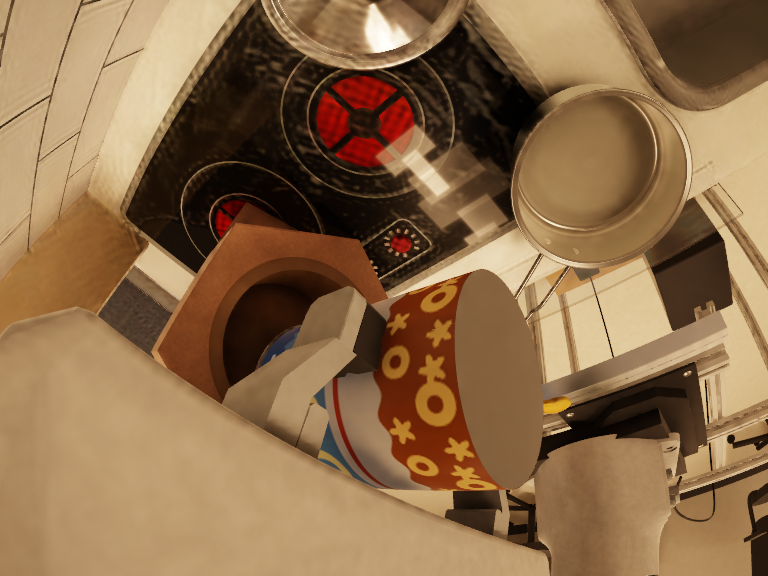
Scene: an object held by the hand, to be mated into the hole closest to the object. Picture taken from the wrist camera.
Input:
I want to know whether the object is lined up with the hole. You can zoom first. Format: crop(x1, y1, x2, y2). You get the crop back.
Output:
crop(160, 100, 560, 500)
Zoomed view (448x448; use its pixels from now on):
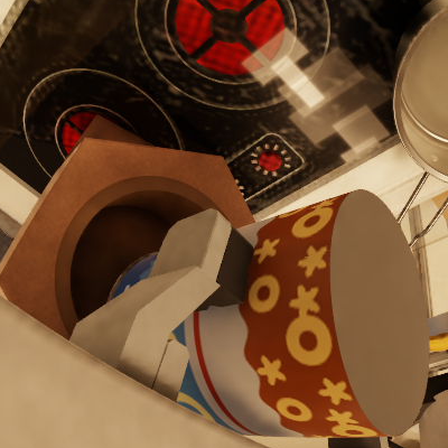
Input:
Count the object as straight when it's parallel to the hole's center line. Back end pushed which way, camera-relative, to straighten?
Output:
Toward the camera.
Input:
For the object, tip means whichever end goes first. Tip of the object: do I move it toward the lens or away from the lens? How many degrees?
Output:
Away from the lens, 15°
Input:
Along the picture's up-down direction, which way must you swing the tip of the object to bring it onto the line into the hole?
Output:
Upward
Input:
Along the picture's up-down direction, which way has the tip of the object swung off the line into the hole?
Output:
Downward
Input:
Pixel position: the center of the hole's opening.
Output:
(160,281)
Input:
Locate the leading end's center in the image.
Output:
(178,340)
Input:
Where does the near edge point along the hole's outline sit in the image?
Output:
(70,269)
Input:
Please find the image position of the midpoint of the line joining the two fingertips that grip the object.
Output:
(297,305)
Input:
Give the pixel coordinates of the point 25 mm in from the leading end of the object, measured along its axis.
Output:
(230,334)
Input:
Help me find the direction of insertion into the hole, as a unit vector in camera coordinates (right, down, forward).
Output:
[-0.59, 0.16, 0.80]
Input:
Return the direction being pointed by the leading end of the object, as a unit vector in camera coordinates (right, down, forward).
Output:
[-0.77, 0.27, 0.57]
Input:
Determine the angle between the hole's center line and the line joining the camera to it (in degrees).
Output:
24°
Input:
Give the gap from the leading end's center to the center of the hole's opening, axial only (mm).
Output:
12 mm
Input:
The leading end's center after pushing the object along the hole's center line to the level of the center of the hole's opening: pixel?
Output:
(164,337)
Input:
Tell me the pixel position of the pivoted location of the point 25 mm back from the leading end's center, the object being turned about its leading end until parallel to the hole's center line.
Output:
(214,347)
